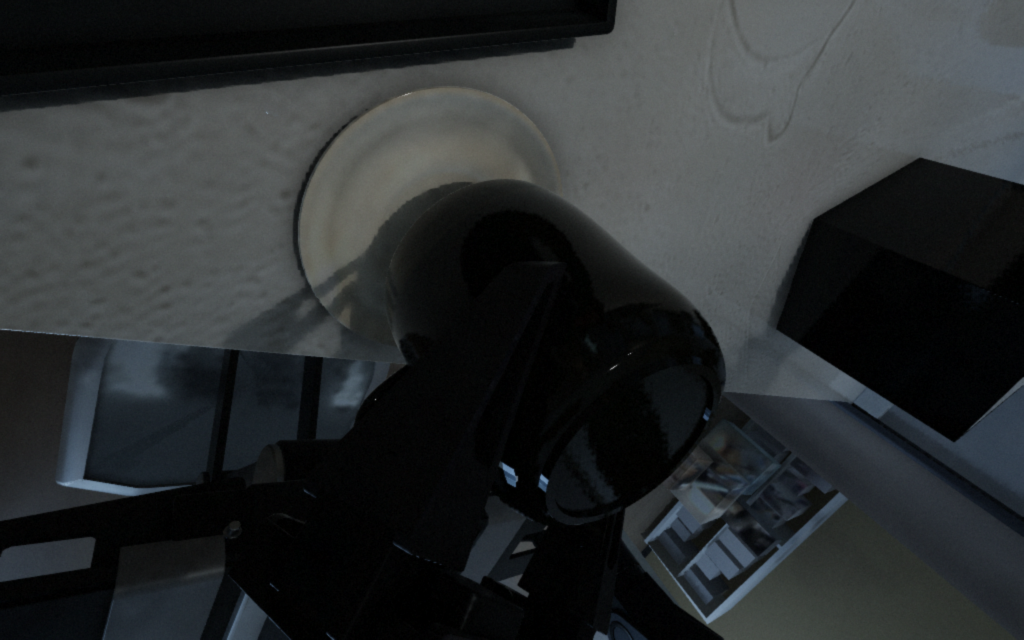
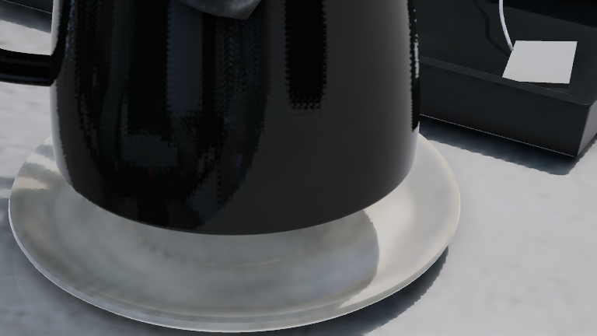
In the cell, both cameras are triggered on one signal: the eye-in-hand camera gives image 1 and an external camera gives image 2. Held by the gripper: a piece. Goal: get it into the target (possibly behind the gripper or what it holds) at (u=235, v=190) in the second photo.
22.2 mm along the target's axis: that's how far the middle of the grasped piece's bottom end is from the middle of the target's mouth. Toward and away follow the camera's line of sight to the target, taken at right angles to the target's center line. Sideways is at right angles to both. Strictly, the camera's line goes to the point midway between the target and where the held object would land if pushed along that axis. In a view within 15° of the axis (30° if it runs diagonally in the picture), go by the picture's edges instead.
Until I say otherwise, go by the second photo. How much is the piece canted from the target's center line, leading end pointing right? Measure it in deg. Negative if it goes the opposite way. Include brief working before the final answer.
Leading end at [235, 147]
30 mm back along its center line: [234, 35]
If it were straight, that would be at [234, 38]
The difference has a component of 0.2 px right
At about 4.23 px/mm, that's 0.2 / 4.23 = 0.0 mm
Its tail end leans asin(0.0 / 30) = 0° that way
Answer: 0

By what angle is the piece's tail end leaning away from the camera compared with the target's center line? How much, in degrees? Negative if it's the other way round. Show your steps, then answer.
If it were straight, the piece would be seen about 59° from end-on
It's seen about 63° from end-on
Its tail end leans 63 - 59 = 4° away from the camera, so its leading end points towards the camera
Answer: 4

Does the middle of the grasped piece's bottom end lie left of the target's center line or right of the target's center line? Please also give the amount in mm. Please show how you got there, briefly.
Leading end at [235, 147], target at [235, 190]
Gap along the axis ≈ 22.2 mm
Pushed straight in, it lands at [236, 223]
Its miss has a component of 1.3 px right
Scale that way ≈ 3.94 px/mm
Offset = 1.3 / 3.94 = 0.3 mm
Answer: Right, 0.3 mm

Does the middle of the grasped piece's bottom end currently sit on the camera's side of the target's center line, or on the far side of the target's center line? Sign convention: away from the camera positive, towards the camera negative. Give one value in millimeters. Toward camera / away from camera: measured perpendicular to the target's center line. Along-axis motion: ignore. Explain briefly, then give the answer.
The second photo: leading end at [235, 147], target at [235, 190]
The first photo: leading end at [491, 285], target at [449, 239]
Let g be the gap along the axis, d the offset away from the second photo's camera, and s the offset to the right in the second photo
s ≈ 0.3 mm
In the second photo it looks 10.6 mm out along the axis: 0.85 g + 0.53 d = 10.6
In the first photo it looks 25.3 mm out along the axis: 0.55 g - 0.83 d - 0.01 s = 25.3
Solving: g = 22.3 mm, d = -15.7 mm
Answer: -15.7
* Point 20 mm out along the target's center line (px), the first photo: [468, 261]
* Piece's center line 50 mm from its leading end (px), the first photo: [553, 355]
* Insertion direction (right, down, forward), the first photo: [-0.47, -0.55, 0.68]
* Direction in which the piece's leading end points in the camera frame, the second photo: [-0.01, 0.88, 0.47]
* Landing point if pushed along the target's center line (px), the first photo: [469, 260]
